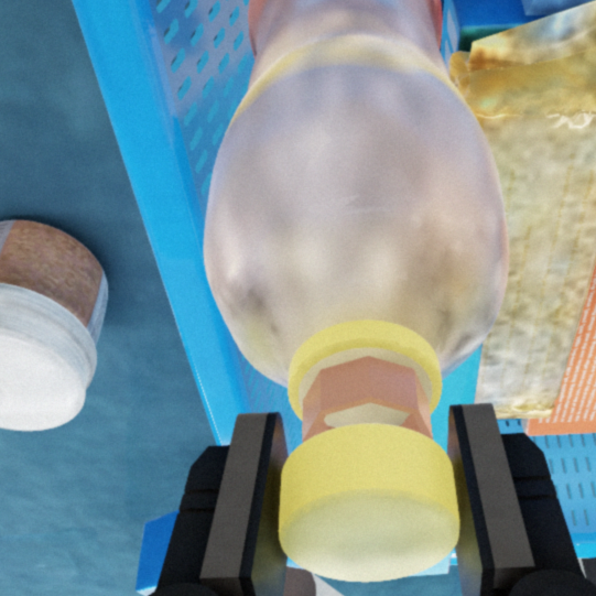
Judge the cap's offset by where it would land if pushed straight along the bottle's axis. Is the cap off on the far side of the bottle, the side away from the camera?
No

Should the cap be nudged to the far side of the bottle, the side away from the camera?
Yes
